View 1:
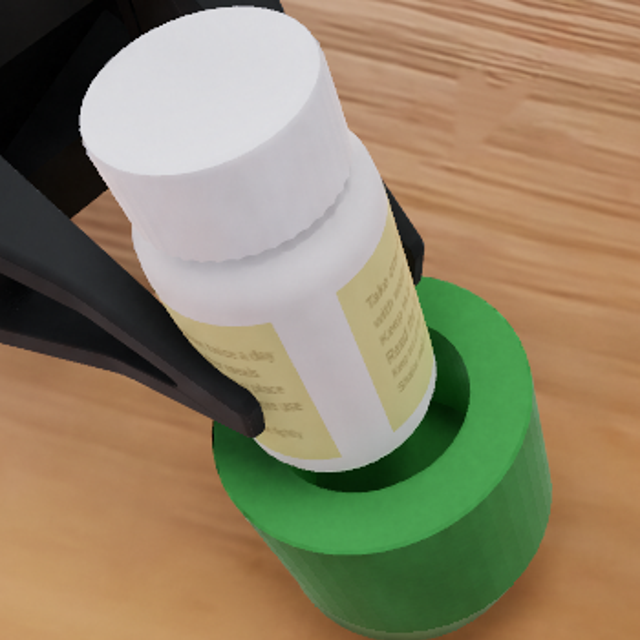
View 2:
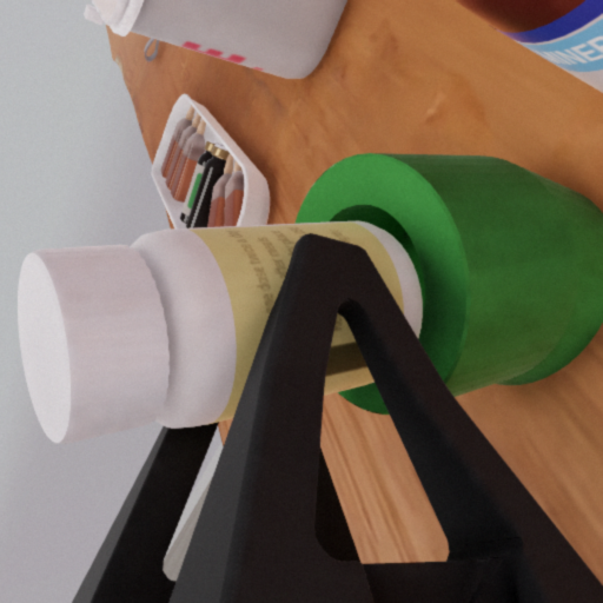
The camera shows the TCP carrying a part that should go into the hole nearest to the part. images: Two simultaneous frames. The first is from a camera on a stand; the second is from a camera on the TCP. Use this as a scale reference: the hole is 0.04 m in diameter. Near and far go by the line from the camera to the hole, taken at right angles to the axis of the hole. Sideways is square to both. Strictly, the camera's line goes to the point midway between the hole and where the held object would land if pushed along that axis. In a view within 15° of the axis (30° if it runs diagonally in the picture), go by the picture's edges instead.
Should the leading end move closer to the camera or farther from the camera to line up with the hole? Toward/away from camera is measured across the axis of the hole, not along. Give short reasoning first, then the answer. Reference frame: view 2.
View 2: leading end at (369, 300), hole at (362, 286)
View 1: leading end at (342, 392), hole at (367, 399)
Let g be the gap along the axis, d the offset away from view 2's camera, and s the offset downward in view 2
s ≈ 3.5 mm
In view 2 it looks -1.2 mm out along the axis: 0.74 g + 0.67 d - 0.01 s = -1.2
In view 1 it looks -3.7 mm across the axis (right is positive): 0.99 d - 0.13 s = -3.7
Solving: g = 1.4 mm, d = -3.3 mm
Answer: Farther
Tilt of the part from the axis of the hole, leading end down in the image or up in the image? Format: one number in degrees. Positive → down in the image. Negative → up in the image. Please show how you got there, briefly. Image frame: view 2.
Leading end at (369, 300)
50 mm back along its center line: (176, 328)
If it were straight, that would be at (178, 332)
The difference has a component of 4.5 px up in the image
At about 5.22 px/mm, that's 4.5 / 5.22 = 0.9 mm
Its back end leans asin(0.9 / 50) = 1° that way, so its leading end points down in the image
Answer: 1
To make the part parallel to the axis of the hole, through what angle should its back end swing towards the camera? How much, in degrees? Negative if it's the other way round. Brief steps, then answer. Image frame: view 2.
Leading end at (369, 300)
50 mm back along its center line: (176, 328)
If it were straight, that would be at (178, 332)
The difference has a component of 1.1 px farther from the camera
At about 2.22 px/mm, that's 1.1 / 2.22 = 0.5 mm
Its back end leans asin(0.5 / 50) = 1° that way, so its leading end points closer to the camera
Answer: 1
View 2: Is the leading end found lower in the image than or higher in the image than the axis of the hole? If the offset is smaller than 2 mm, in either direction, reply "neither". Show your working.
Leading end at (369, 300), hole at (362, 286)
Gap along the axis ≈ 1.5 mm
Pushed straight in, it lands at (374, 299)
Its miss has a component of 14.4 px down in the image
Scale that way ≈ 4.13 px/mm
Offset = 14.4 / 4.13 = 3.5 mm
Answer: Lower
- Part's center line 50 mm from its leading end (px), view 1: (260, 215)
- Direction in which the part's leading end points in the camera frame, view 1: [0.18, 0.55, 0.81]
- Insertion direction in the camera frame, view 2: [0.80, -0.12, 0.59]
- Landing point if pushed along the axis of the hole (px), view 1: (344, 396)
